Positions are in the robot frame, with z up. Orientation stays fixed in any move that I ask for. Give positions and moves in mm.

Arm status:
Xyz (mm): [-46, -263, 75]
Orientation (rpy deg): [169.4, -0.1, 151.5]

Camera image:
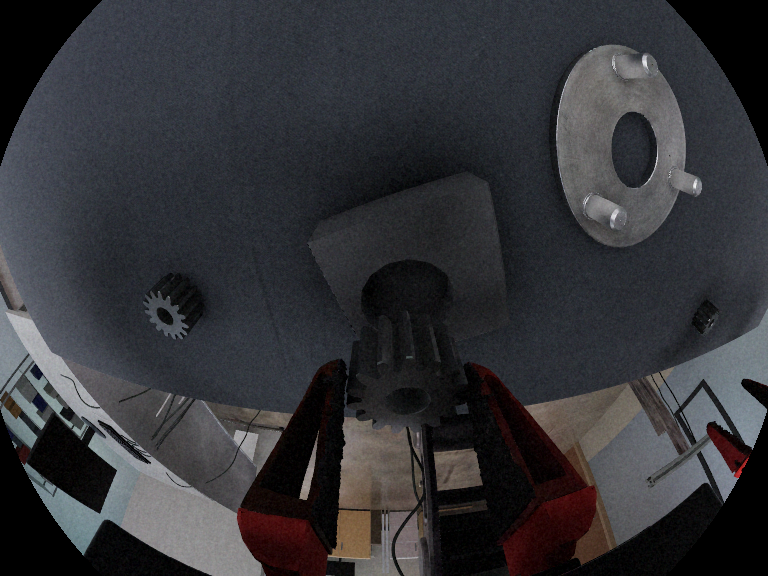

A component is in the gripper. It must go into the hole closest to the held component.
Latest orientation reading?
[169.4, -0.1, 151.5]

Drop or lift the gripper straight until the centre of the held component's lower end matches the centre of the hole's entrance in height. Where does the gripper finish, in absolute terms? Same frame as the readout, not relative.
[-46, -263, 44]
